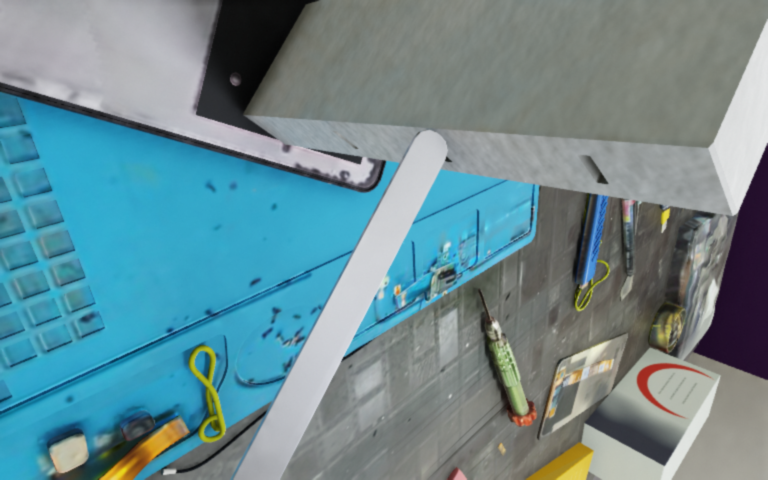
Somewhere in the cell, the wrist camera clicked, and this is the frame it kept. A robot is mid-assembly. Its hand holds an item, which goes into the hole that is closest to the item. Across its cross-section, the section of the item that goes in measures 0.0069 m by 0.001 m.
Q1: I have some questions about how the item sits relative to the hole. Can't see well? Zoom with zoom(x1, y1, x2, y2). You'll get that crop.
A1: zoom(320, 30, 590, 300)
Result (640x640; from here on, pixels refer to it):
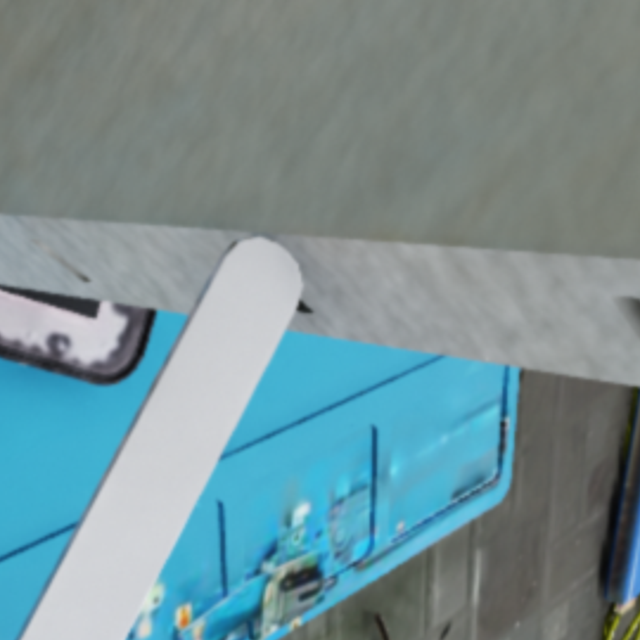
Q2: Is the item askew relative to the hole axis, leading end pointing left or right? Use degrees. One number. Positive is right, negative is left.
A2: 0
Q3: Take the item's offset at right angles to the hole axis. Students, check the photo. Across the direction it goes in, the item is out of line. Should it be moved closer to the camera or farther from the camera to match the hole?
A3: Farther
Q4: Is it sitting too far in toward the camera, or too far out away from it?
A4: Too far in toward the camera
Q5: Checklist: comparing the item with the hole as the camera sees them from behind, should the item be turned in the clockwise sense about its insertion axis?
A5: Yes
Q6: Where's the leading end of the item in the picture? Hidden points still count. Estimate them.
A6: (278, 245)
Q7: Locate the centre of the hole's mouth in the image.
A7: (280, 287)
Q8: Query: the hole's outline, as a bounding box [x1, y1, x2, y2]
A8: [242, 259, 315, 314]
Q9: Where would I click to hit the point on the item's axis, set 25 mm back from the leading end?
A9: (113, 558)
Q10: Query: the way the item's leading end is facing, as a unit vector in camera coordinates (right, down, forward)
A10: [0.46, -0.88, 0.10]
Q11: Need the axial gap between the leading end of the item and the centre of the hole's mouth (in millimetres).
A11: 0 mm
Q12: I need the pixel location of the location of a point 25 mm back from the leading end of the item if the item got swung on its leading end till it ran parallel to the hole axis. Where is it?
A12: (116, 559)
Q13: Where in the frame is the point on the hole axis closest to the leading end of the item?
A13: (277, 292)
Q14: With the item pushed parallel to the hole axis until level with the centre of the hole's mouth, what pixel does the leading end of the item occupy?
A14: (281, 240)
